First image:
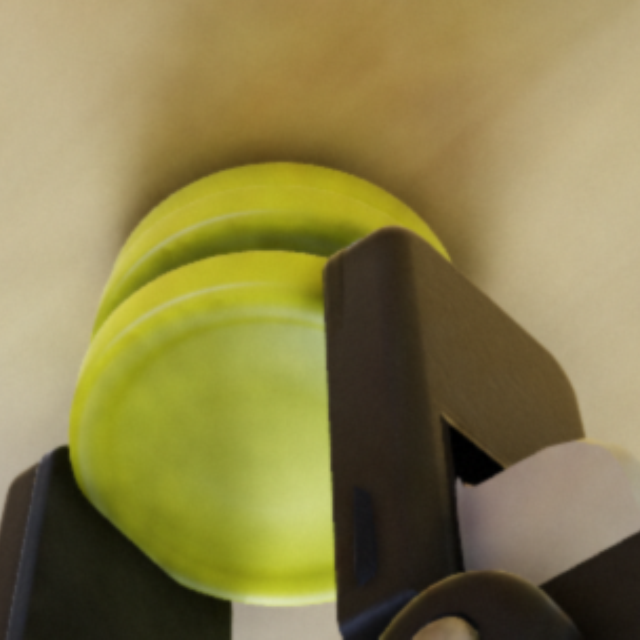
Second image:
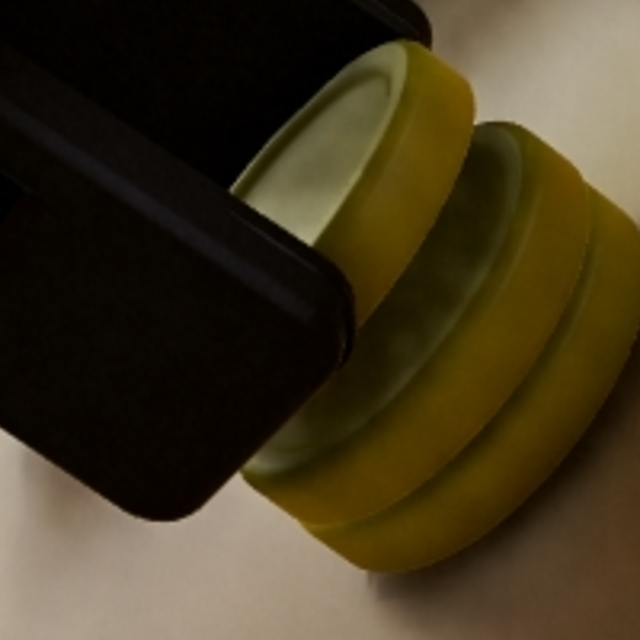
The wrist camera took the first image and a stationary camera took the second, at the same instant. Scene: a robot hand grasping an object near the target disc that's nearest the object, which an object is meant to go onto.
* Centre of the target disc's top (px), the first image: x=278, y=384
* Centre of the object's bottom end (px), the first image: x=273, y=413
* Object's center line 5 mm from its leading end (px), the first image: x=271, y=453
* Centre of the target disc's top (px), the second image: x=369, y=296
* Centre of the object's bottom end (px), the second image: x=329, y=262
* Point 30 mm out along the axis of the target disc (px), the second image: x=33, y=45
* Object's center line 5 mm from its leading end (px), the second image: x=273, y=220
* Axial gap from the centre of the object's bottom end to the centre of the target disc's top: 0.4 cm
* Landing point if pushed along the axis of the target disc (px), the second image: x=370, y=292
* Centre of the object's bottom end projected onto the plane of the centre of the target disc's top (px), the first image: x=274, y=386
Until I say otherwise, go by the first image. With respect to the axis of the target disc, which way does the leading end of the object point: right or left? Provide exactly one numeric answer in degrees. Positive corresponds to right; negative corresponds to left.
0
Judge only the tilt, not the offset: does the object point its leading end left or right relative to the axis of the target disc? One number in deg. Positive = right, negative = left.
0
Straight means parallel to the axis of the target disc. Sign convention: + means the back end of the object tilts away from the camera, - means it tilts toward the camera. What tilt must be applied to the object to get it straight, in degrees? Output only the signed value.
-4
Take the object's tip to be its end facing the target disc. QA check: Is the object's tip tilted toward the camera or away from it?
The tip is tilted 4° toward the camera.
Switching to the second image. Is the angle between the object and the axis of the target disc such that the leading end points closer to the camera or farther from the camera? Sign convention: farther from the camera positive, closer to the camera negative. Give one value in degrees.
-4
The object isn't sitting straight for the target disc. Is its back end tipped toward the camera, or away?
Away
